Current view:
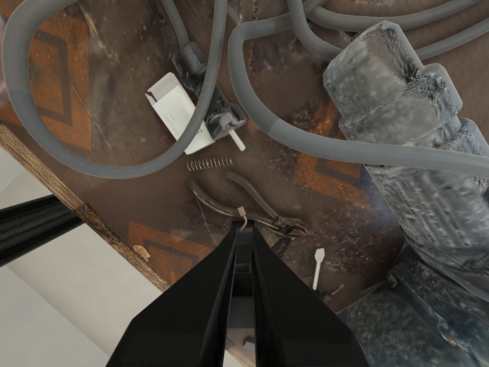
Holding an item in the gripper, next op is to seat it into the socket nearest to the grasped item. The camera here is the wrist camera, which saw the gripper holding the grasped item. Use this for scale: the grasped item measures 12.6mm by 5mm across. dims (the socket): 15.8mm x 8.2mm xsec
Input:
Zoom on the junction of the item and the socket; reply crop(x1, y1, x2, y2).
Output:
crop(210, 170, 330, 290)
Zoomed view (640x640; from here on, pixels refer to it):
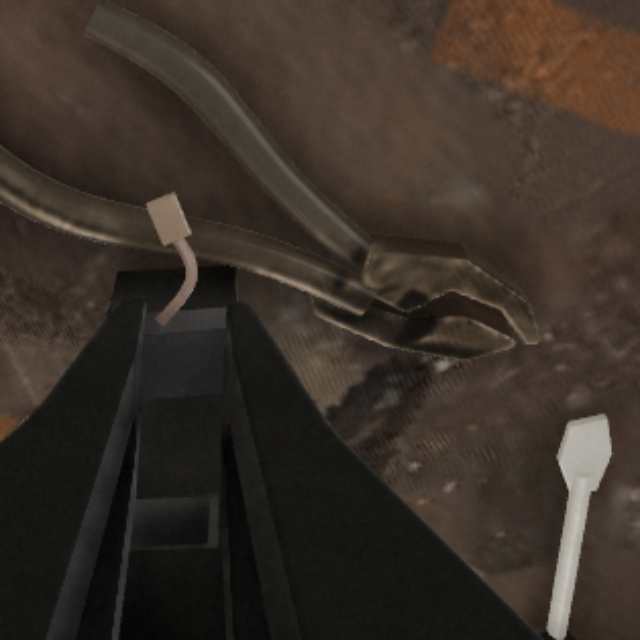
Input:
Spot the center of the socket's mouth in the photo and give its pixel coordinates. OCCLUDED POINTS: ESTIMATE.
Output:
(153, 521)
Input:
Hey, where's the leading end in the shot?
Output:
(182, 385)
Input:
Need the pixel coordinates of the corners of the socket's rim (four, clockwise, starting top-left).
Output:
(101, 500), (209, 496), (208, 544), (93, 547)
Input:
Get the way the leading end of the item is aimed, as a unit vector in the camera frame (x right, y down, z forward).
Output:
[-0.01, 0.96, 0.28]
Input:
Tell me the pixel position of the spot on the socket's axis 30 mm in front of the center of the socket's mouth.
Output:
(129, 338)
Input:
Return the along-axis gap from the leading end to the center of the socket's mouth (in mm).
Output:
20.9
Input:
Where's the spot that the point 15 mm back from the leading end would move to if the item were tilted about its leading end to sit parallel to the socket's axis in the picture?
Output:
(172, 288)
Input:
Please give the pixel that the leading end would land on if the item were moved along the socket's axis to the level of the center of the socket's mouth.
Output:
(195, 509)
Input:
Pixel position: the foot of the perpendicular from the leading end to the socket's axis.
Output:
(137, 396)
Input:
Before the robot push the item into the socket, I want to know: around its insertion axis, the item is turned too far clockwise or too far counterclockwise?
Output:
Too far counterclockwise
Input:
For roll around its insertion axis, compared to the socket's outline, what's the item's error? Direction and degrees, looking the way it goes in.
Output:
Counterclockwise 12°
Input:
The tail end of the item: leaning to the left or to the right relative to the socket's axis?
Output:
Right
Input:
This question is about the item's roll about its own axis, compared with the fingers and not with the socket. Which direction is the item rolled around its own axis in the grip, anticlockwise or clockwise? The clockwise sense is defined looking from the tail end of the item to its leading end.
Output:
Anticlockwise
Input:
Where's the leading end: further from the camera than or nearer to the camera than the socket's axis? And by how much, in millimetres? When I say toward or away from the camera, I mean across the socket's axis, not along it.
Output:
0.9 mm further
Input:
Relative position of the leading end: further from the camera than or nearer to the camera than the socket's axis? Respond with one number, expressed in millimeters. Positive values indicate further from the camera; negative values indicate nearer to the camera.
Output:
0.9
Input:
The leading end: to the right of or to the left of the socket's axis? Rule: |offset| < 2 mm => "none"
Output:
Right
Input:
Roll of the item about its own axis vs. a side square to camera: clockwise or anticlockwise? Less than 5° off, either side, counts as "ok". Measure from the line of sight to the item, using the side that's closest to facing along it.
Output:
Anticlockwise
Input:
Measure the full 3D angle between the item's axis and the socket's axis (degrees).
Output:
6
